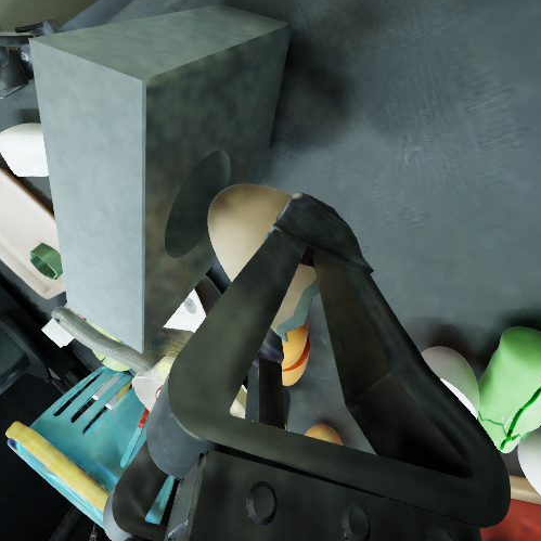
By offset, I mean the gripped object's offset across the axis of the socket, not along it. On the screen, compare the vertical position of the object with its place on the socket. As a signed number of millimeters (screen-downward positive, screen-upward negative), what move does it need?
+4.5 mm
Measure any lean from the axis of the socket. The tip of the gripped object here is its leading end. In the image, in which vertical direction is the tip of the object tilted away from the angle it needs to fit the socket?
Up
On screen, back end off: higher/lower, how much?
Lower, 15°
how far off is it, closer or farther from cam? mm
farther, 5.6 mm
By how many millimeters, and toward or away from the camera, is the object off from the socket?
5.6 mm away from the camera.
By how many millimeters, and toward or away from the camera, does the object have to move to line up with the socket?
5.6 mm toward the camera.
